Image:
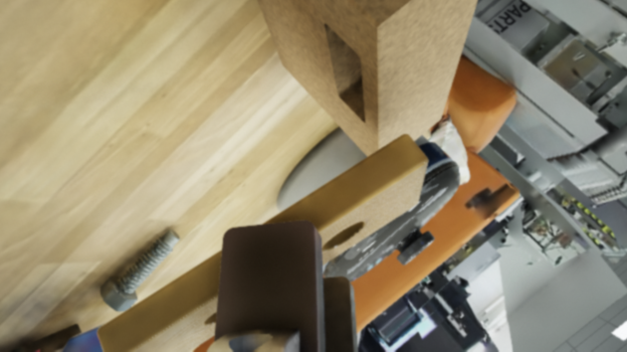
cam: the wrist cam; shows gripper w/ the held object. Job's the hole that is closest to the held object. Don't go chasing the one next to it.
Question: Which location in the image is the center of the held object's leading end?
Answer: [414, 171]

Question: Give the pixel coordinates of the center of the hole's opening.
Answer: [347, 79]

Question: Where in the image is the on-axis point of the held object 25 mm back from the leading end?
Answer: [338, 220]

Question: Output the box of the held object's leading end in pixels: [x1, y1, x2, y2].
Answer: [402, 130, 431, 203]

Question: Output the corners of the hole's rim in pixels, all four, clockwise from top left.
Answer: [323, 21], [360, 56], [365, 124], [338, 95]

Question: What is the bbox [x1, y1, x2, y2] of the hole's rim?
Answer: [323, 21, 365, 124]

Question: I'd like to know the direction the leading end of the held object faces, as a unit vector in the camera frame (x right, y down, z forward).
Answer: [0.85, -0.53, 0.05]

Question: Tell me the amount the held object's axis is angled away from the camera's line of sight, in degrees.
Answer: 76.6

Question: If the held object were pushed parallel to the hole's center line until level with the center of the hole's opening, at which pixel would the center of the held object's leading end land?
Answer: [426, 161]

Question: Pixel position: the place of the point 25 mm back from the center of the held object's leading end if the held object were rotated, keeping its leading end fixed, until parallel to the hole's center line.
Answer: [344, 229]

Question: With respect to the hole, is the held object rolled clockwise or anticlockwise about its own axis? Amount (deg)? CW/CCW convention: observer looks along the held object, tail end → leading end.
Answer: 2.2° anticlockwise

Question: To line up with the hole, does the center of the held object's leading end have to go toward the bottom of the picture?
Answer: no

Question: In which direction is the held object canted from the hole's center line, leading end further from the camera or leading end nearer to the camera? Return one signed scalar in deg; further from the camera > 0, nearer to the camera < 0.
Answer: -1.0

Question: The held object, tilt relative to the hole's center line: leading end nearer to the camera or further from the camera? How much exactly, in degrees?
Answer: 1.0° nearer

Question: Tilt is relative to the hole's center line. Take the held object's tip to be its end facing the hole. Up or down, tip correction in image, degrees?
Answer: Up 6.6°

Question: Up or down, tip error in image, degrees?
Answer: Down 6.6°

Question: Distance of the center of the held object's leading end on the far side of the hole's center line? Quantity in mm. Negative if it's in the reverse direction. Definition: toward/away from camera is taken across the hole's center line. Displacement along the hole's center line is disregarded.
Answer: -8

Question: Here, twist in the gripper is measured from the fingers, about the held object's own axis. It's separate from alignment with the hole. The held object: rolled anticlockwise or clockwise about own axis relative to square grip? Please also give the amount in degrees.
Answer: 11.8° clockwise
